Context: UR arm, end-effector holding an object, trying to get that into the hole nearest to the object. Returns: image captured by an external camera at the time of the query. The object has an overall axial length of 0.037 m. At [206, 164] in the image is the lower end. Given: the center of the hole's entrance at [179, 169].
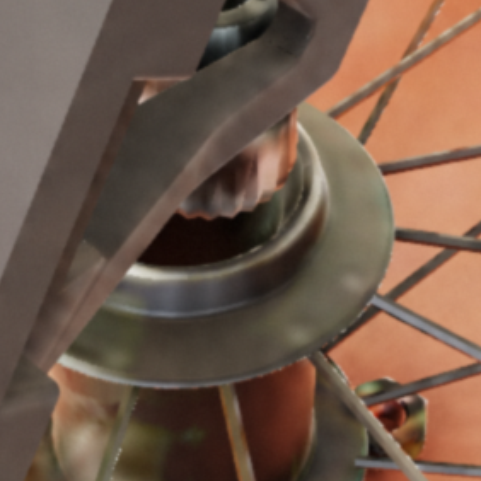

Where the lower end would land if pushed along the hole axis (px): [206, 179]
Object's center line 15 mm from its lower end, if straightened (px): [206, 80]
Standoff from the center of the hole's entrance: 2.9 mm
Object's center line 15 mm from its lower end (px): [207, 79]
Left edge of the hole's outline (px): [51, 171]
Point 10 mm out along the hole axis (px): [178, 115]
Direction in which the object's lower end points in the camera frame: [-0.04, 0.74, 0.67]
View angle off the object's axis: 46°
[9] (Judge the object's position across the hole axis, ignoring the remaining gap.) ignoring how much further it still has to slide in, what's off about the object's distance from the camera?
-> it's too close
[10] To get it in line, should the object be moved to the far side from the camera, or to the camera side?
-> To the far side from the camera, 1.8 mm.
